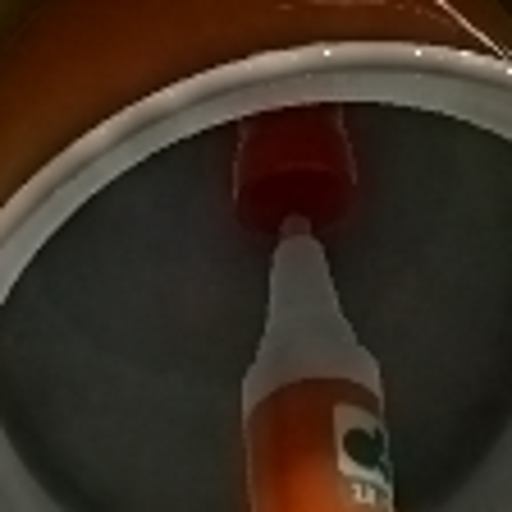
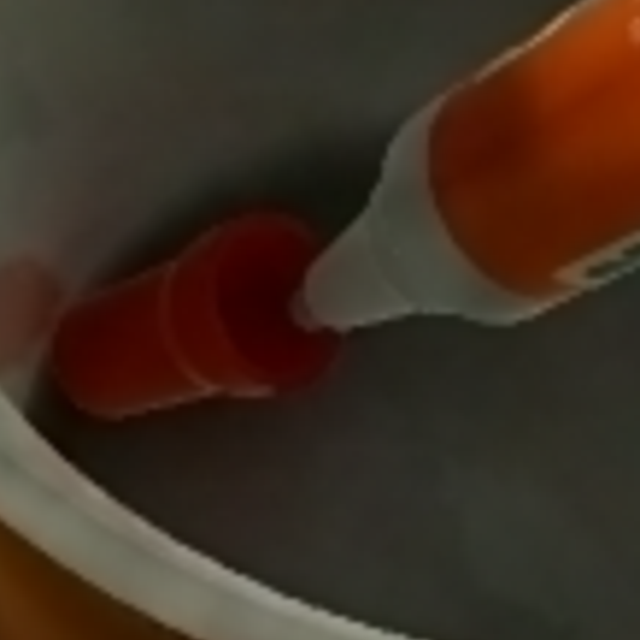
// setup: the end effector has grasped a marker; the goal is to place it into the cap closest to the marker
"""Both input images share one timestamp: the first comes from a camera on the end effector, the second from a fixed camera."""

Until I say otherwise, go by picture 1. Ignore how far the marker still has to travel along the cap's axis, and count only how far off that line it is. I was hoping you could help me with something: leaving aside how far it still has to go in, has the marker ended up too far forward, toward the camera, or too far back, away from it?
back
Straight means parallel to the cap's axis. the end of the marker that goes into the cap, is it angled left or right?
left
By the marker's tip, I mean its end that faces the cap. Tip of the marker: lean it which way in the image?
Right
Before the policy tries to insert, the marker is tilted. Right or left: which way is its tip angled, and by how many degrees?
Left, 2 degrees
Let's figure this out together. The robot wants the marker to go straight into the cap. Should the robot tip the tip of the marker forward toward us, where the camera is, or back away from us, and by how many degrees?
Forward toward us, 10 degrees.
